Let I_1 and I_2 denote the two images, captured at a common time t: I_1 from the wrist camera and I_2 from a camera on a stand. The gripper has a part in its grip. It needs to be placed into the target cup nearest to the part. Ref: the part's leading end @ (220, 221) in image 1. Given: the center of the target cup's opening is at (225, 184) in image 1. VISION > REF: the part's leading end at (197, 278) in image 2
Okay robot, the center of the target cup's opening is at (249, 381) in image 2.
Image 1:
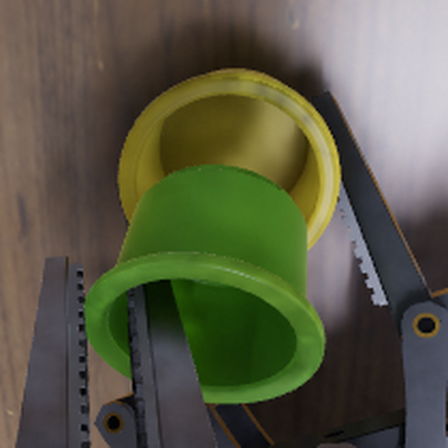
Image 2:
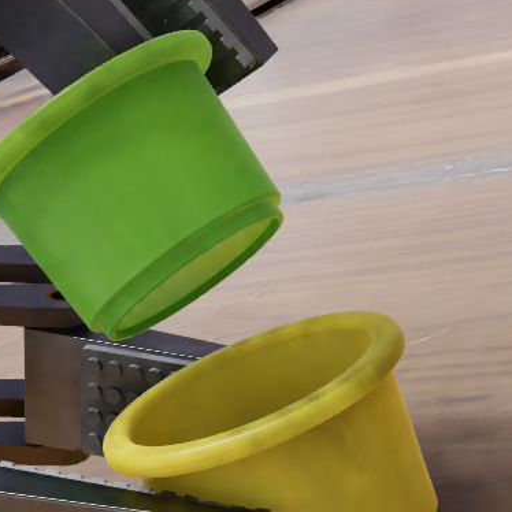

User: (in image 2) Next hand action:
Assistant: Swing the part's tail end 12.1 degrees right and 22.9 degrees closer to the camera, pivoting on its leading end. Then guide it straight in.
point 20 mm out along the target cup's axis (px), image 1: (220, 213)
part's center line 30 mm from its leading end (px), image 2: (97, 138)
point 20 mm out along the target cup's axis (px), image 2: (204, 276)
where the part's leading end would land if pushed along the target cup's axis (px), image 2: (242, 381)
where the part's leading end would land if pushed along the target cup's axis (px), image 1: (225, 191)
